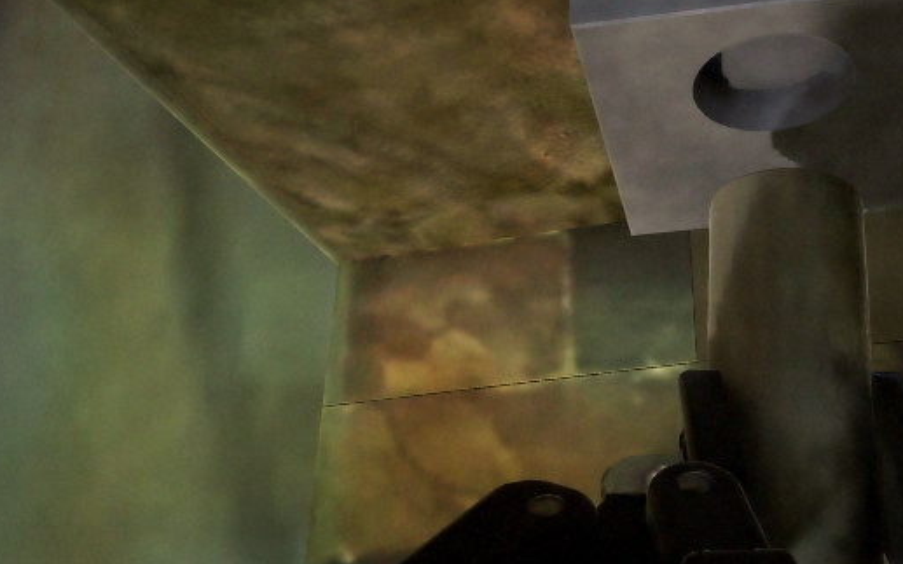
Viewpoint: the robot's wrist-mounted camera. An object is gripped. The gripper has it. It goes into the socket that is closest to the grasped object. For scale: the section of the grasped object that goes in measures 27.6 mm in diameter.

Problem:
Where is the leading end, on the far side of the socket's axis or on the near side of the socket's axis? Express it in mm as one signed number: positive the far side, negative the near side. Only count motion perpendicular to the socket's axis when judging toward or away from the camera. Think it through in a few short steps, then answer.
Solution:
Leading end at (785, 204), socket at (773, 85)
Gap along the axis ≈ 22.4 mm
Pushed straight in, it lands at (773, 104)
Its miss has a component of 18.3 px to the far side
Scale that way ≈ 3.09 px/mm
Offset = 18.3 / 3.09 = 5.9 mm
Answer: +5.9
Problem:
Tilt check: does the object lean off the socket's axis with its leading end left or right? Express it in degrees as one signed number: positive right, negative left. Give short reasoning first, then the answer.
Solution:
Leading end at (785, 204)
50 mm back along its center line: (791, 472)
If it were straight, that would be at (817, 472)
The difference has a component of 25.9 px left
At about 6.23 px/mm, that's 25.9 / 6.23 = 4.2 mm
Its rear end leans asin(4.2 / 50) = 5° that way, so its leading end points right
Answer: +5
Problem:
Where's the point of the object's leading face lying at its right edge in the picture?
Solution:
(862, 200)
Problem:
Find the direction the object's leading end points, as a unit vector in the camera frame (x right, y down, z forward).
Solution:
[0.05, -0.90, 0.42]
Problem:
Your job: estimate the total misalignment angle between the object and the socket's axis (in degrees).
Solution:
5 degrees
